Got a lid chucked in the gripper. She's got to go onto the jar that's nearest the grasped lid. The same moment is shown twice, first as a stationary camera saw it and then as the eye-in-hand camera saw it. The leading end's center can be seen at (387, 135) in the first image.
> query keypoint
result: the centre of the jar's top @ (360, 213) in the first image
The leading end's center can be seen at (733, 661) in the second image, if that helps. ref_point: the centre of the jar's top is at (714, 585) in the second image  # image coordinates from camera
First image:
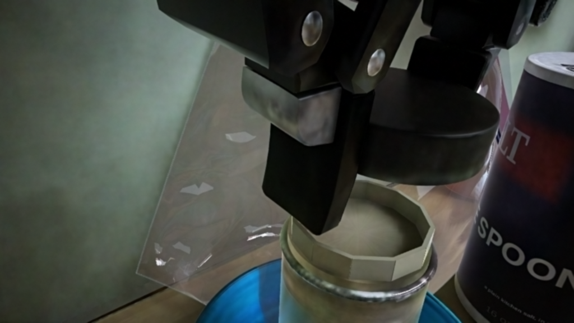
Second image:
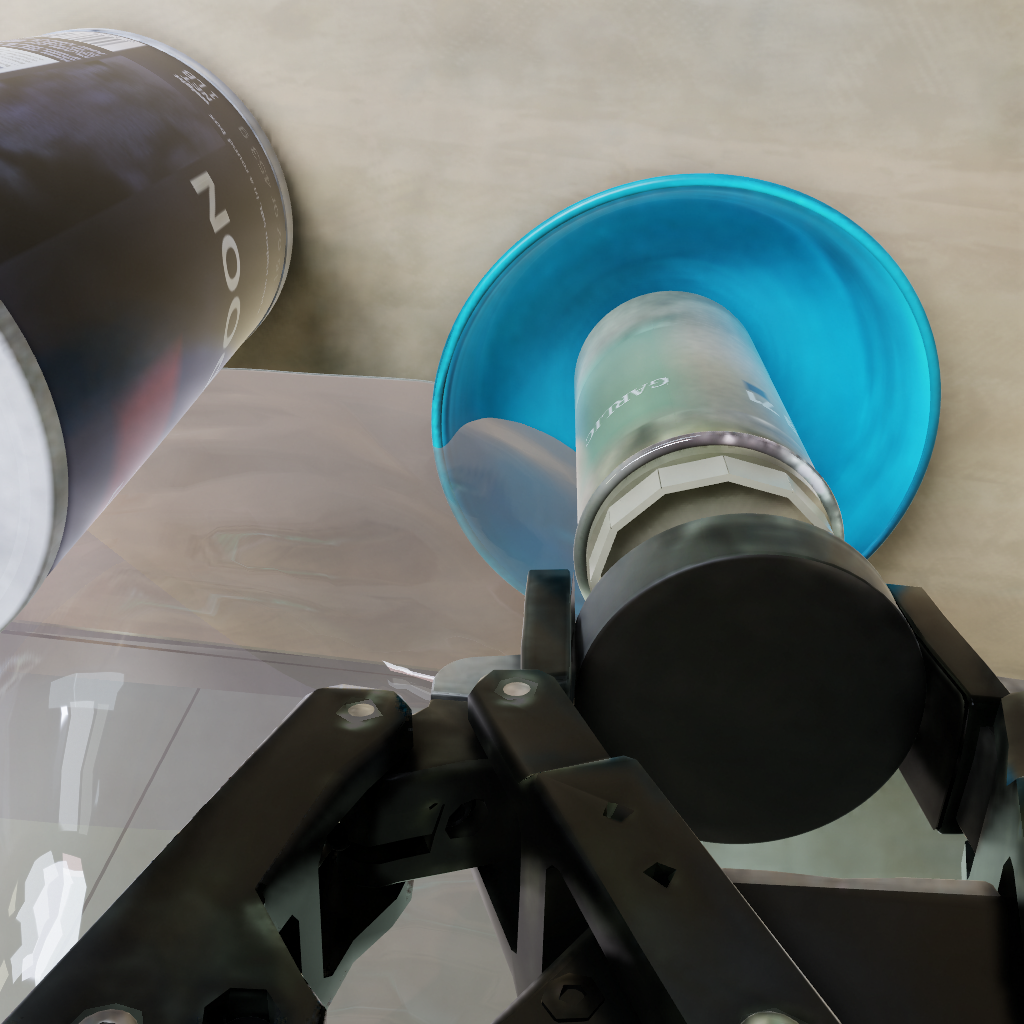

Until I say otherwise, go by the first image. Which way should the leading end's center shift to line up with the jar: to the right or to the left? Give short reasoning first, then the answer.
Leading end at (387, 135), jar at (360, 213)
Gap along the axis ≈ 27.2 mm
Pushed straight on, it lands at (373, 217)
Its miss has a component of 12.7 px to the right
Scale that way ≈ 3.31 px/mm
Offset = 12.7 / 3.31 = 3.8 mm
=> Left

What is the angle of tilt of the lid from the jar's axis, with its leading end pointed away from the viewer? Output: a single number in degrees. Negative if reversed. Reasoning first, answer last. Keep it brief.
Leading end at (387, 135)
10 mm back along its center line: (395, 101)
If it were straight, that would be at (393, 100)
The difference has a component of 0.5 px toward the viewer
At about 1.1 px/mm, that's 0.5 / 1.1 = 0.5 mm
Its back end leans asin(0.5 / 10) = 3° that way, so its leading end points away from the viewer
=> 3

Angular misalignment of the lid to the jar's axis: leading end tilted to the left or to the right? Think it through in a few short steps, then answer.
Leading end at (387, 135)
10 mm back along its center line: (395, 101)
If it were straight, that would be at (393, 100)
The difference has a component of 2.2 px to the right
At about 3.92 px/mm, that's 2.2 / 3.92 = 0.6 mm
Its back end leans asin(0.6 / 10) = 3° that way, so its leading end points to the left
=> Left

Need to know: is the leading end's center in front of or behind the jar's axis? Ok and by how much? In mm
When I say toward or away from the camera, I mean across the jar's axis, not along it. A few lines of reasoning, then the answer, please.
The first image: leading end at (387, 135), jar at (360, 213)
The second image: leading end at (733, 661), jar at (714, 585)
Let g be the gap along the axis, d the offset away from the first image's camera, and s the offset to the right in the first image
s ≈ 3.8 mm
In the first image it looks 22.3 mm out along the axis: 0.84 g + 0.55 d - 0.01 s = 22.3
In the second image it looks -0.1 mm across the axis (right is positive): -0.98 d - 0.22 s = -0.1
Solving: g = 27.1 mm, d = -0.8 mm
=> In front, 0.8 mm

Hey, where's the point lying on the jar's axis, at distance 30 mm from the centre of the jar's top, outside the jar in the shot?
(375, 123)

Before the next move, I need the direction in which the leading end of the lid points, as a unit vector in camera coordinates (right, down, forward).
[-0.09, 0.86, 0.50]

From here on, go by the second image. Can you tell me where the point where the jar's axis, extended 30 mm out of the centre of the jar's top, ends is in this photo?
(741, 693)

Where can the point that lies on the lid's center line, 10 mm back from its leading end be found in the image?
(744, 700)

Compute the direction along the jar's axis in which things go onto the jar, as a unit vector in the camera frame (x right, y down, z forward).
[0.04, -0.48, 0.88]

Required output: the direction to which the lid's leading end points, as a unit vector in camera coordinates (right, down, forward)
[0.03, -0.41, 0.91]

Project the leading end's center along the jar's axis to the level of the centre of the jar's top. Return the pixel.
(710, 567)
